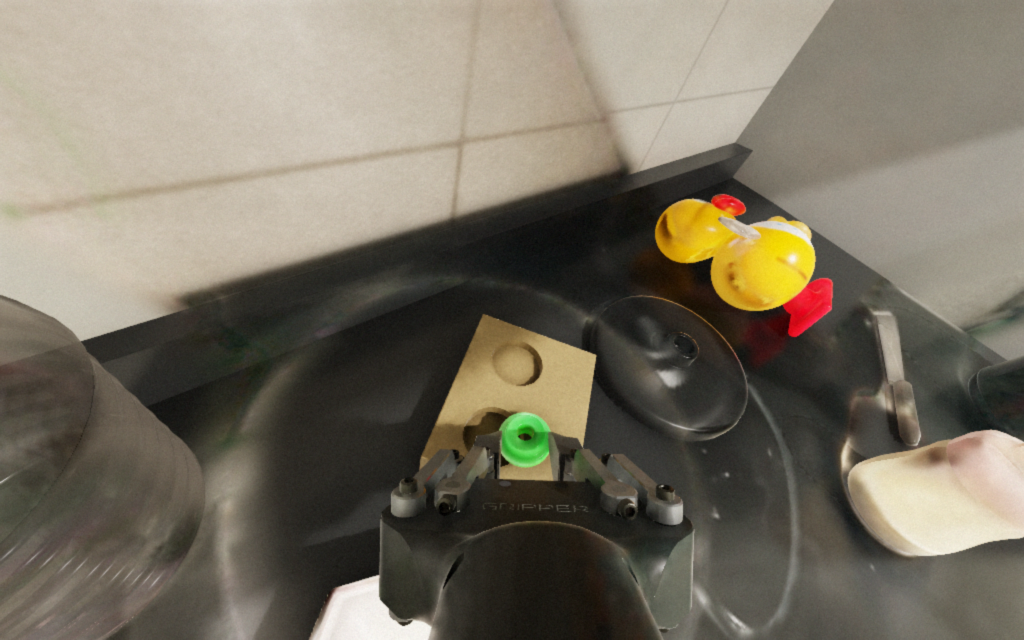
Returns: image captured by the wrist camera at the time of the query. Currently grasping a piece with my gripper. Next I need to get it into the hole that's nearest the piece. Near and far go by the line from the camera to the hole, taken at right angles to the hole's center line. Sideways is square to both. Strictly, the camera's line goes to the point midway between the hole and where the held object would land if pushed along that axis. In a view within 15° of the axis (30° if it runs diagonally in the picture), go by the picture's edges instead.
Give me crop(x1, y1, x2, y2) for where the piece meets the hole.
crop(420, 310, 630, 520)
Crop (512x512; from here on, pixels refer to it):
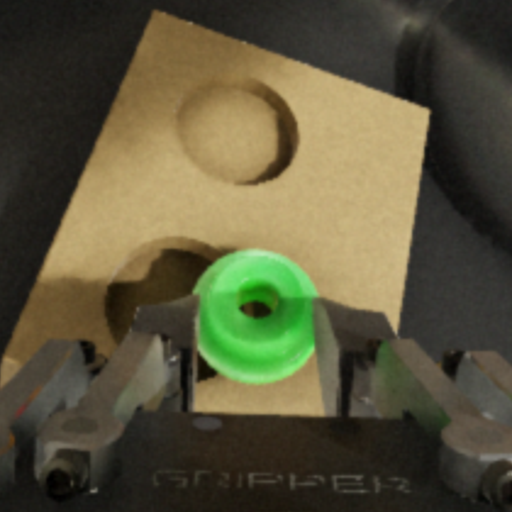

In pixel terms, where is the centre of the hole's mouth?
(180, 306)

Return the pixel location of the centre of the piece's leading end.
(254, 319)

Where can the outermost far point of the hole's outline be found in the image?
(216, 248)

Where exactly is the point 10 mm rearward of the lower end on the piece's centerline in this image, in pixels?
(256, 302)

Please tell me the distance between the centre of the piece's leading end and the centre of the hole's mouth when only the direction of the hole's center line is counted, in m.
0.0054 m

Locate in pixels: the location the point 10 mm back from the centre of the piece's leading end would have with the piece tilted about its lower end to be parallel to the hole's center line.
(264, 304)

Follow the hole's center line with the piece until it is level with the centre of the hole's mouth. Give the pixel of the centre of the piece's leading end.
(249, 327)

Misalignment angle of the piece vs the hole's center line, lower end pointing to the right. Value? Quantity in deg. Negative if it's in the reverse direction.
12

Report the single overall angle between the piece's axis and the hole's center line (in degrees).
12 degrees
